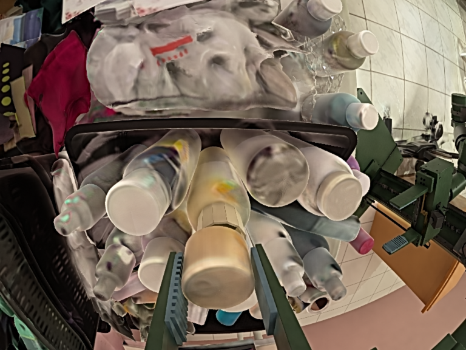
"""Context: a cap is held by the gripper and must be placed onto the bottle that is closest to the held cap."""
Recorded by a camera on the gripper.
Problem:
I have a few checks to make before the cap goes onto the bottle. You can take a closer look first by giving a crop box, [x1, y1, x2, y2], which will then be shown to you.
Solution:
[160, 190, 270, 300]
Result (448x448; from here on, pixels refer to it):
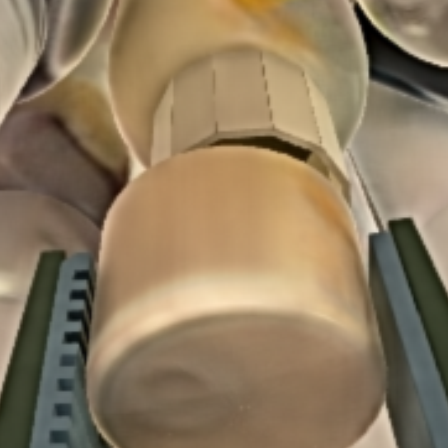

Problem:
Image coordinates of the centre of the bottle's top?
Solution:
(251, 214)

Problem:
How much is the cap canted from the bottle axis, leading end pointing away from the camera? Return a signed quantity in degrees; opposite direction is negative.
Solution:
0

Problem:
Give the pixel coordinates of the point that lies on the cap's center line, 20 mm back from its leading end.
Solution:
(236, 340)

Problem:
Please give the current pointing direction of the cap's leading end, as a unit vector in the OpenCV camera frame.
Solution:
[-0.11, -0.32, 0.94]

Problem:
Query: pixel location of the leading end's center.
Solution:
(229, 249)

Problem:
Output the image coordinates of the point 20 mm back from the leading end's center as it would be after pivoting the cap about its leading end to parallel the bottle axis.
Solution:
(236, 339)

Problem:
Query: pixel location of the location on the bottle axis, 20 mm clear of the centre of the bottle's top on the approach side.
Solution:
(260, 294)

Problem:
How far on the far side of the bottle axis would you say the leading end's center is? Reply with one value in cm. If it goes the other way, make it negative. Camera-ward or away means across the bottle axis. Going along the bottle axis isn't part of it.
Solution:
-0.04

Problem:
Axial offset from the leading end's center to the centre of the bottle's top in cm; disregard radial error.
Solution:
0.94 cm
